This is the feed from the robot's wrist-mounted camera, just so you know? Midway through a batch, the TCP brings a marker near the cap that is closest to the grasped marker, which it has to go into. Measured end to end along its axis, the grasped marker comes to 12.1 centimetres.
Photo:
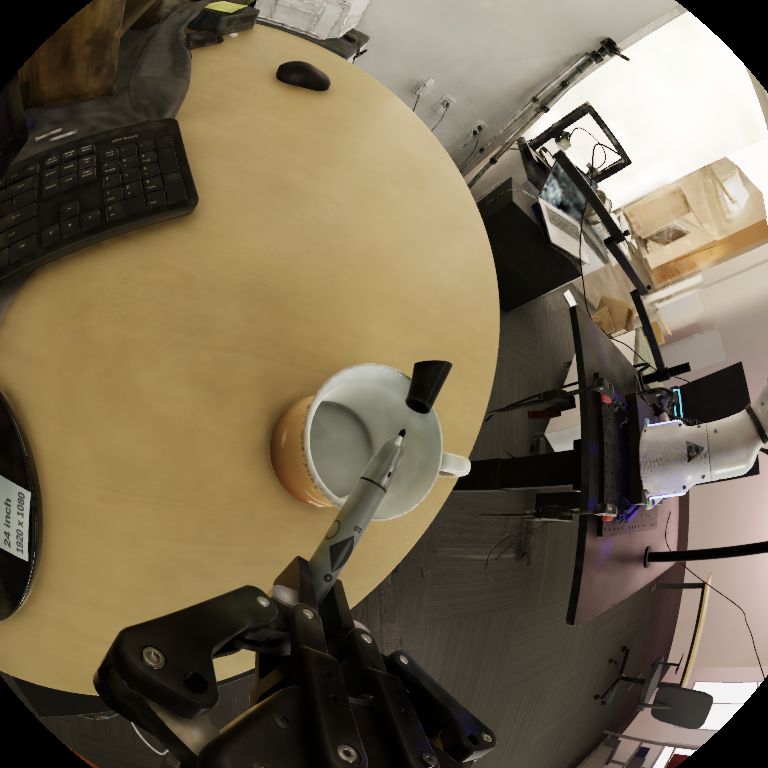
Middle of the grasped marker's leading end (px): [405, 427]
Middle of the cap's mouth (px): [417, 406]
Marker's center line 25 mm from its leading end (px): [383, 466]
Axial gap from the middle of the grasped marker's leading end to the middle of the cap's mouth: 20.1 mm
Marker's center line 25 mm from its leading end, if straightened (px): [385, 467]
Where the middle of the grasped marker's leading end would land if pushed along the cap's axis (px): [420, 398]
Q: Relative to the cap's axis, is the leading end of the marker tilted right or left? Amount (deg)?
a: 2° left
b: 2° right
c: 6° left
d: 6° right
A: b
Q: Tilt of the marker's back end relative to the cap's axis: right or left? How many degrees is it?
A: Left, 2°
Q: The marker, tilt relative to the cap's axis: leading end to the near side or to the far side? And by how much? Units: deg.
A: Far side, 2°
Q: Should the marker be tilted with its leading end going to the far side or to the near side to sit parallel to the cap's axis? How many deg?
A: Near side, 2°
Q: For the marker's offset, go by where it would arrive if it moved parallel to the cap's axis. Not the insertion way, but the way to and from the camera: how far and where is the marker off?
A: 9.5 mm too close to the camera
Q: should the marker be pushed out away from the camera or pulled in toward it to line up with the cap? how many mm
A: pushed out away from the camera, 9.5 mm
